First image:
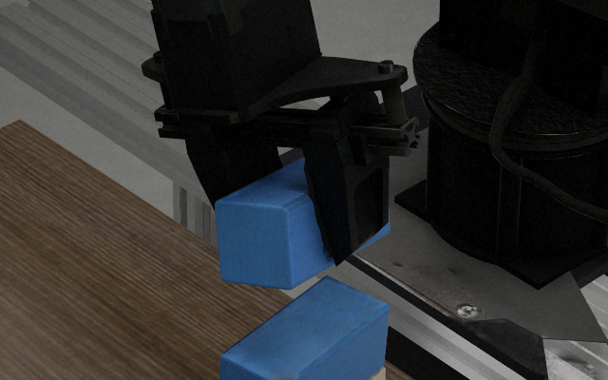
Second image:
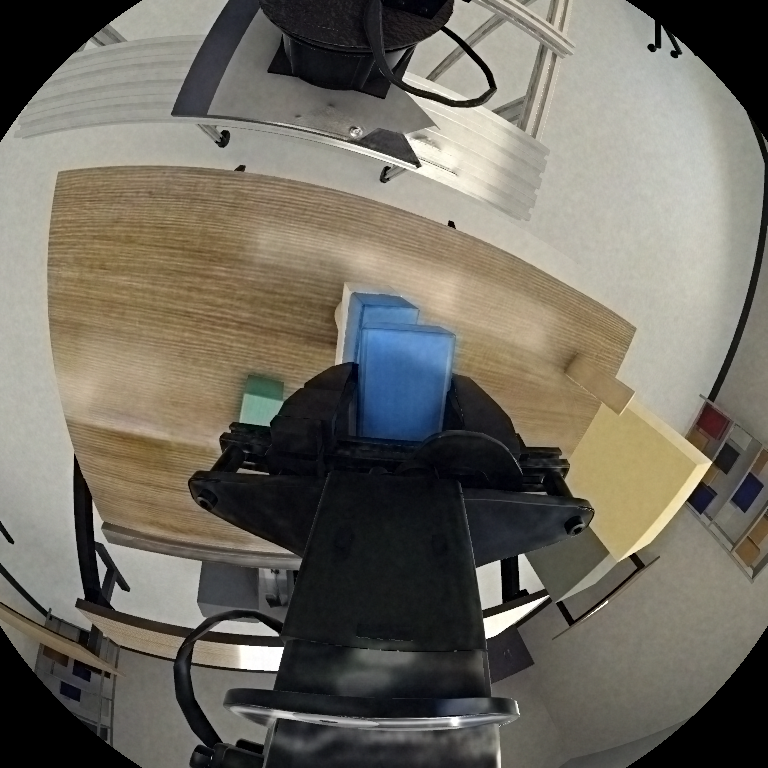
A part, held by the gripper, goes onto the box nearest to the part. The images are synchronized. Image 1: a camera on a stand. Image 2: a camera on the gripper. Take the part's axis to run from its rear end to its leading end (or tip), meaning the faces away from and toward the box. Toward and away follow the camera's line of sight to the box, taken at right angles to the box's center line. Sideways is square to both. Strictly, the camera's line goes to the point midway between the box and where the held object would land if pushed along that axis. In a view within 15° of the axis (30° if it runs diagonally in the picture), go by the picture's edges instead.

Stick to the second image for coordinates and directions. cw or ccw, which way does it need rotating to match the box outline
cw
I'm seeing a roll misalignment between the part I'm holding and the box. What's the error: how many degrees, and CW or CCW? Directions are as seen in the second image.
5° CCW
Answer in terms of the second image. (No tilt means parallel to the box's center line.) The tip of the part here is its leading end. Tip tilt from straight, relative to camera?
18° away from the camera.
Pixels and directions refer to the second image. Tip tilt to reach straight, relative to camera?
18° toward the camera.
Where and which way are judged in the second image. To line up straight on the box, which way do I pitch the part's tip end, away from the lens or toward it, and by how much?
Toward the lens, 18°
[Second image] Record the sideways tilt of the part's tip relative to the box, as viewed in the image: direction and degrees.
Right, 8°
